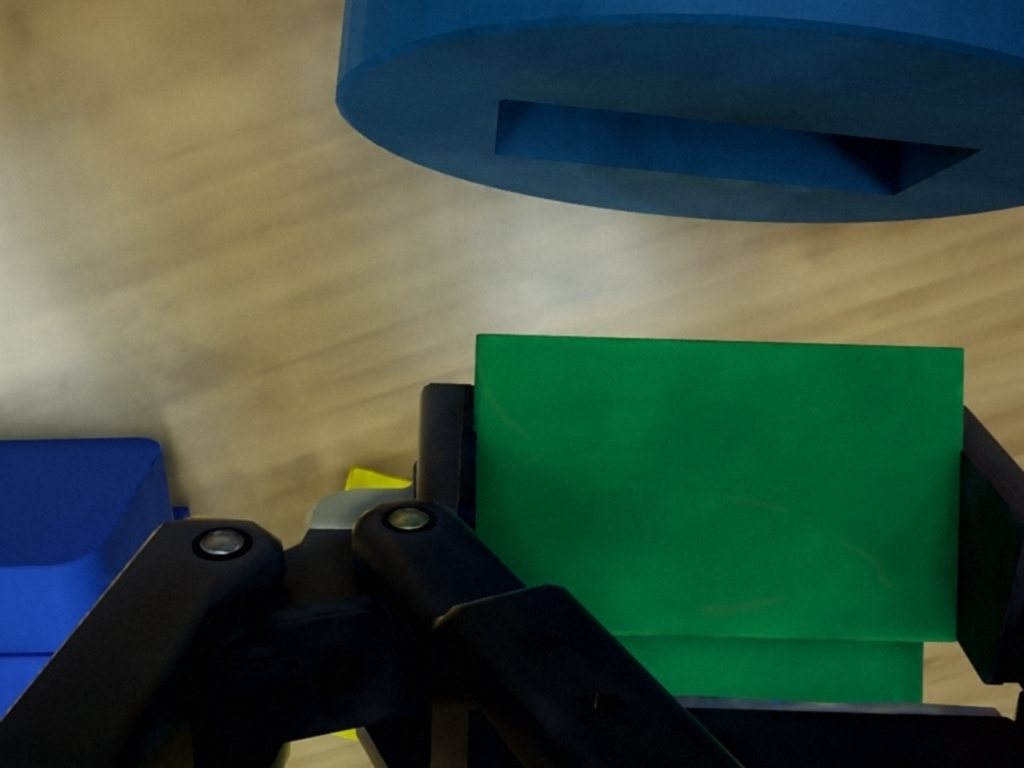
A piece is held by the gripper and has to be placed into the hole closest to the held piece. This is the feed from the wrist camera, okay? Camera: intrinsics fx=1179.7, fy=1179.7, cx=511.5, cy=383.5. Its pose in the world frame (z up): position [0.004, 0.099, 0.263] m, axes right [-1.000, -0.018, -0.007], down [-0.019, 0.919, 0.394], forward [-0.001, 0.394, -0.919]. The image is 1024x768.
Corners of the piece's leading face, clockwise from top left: (476,332), (967,347), (882,360), (475,348)
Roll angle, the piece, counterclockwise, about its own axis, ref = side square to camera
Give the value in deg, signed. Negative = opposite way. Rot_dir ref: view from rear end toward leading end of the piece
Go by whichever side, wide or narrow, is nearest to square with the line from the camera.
-11.0
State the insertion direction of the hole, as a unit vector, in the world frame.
[-0.08, -0.90, -0.42]
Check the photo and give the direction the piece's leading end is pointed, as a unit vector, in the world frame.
[-0.01, -0.91, -0.42]
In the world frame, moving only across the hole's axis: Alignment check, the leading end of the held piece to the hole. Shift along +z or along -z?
-z
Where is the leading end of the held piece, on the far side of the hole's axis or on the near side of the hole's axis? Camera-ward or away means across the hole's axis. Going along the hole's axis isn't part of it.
Near side
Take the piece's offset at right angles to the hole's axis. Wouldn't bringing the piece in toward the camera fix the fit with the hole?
No
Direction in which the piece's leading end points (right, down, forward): [0.03, -1.00, 0.03]
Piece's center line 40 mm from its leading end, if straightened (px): (673,632)
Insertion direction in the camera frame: [0.10, -0.99, 0.03]
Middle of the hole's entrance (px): (716,152)
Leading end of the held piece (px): (699,348)
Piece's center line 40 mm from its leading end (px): (693,634)
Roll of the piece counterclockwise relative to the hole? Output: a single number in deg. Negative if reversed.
+0.1
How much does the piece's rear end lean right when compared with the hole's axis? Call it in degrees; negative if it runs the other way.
+3.9
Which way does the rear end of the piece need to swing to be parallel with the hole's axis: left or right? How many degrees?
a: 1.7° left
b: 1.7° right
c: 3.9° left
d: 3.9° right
c
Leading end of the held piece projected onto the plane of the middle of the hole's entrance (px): (718,137)
